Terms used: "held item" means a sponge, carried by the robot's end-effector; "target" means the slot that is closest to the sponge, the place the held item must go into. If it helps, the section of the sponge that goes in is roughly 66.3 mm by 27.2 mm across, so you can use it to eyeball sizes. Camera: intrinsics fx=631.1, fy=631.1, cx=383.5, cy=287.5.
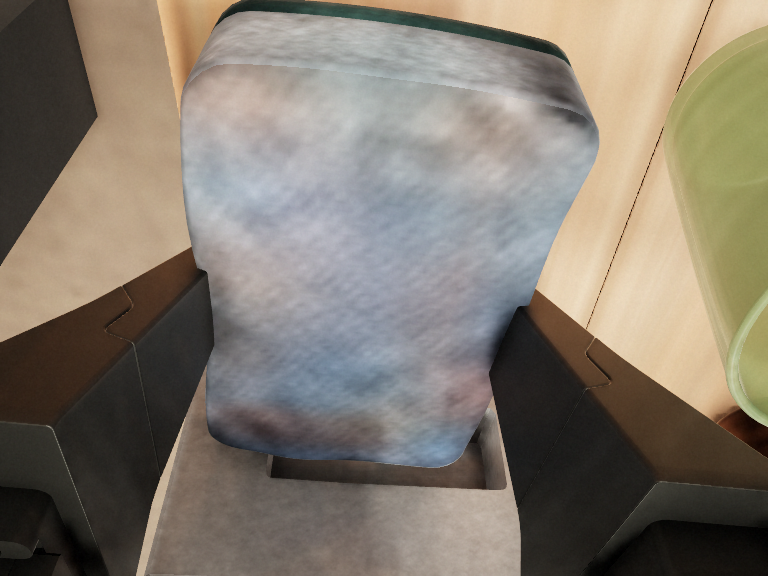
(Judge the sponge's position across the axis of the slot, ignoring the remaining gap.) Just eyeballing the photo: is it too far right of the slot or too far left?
It's too far left.
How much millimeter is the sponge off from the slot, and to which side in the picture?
14.9 mm to the left
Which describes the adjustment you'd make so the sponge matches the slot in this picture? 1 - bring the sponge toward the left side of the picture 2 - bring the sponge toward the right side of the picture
2
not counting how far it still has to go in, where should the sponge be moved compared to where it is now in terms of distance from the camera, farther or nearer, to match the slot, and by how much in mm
farther, 2.0 mm
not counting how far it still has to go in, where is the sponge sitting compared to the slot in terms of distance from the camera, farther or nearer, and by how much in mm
nearer, 2.0 mm
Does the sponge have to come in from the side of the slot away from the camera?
No
